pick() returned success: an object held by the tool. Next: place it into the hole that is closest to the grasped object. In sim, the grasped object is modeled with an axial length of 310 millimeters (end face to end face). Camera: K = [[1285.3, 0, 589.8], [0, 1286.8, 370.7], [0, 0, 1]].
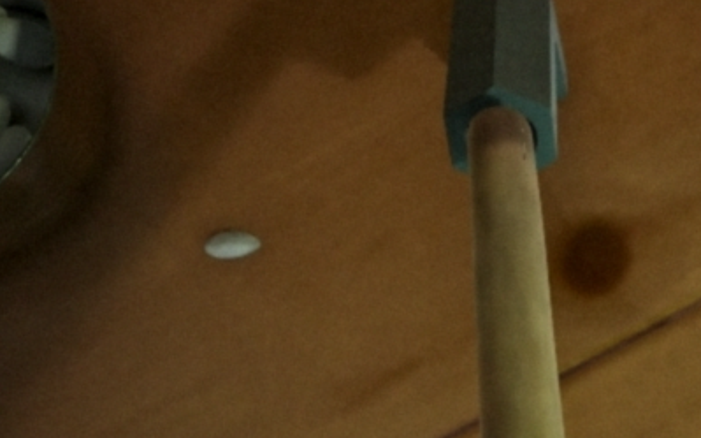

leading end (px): (498, 125)
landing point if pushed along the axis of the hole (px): (499, 108)
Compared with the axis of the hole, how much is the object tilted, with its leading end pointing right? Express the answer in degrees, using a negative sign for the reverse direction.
-3.9
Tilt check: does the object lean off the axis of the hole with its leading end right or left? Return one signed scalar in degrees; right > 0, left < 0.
-3.9
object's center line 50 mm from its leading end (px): (513, 322)
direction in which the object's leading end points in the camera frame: [-0.10, -0.73, 0.67]
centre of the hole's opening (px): (501, 139)
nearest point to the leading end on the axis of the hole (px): (500, 155)
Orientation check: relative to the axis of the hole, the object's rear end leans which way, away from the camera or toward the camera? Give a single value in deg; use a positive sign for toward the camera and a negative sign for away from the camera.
-3.1
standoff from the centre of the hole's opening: 5.4 mm
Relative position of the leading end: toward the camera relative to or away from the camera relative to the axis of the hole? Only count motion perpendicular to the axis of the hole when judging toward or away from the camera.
toward
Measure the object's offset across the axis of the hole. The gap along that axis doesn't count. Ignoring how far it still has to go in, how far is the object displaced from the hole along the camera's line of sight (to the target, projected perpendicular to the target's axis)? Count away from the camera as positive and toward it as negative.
-6.6 mm
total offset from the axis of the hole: 6.6 mm
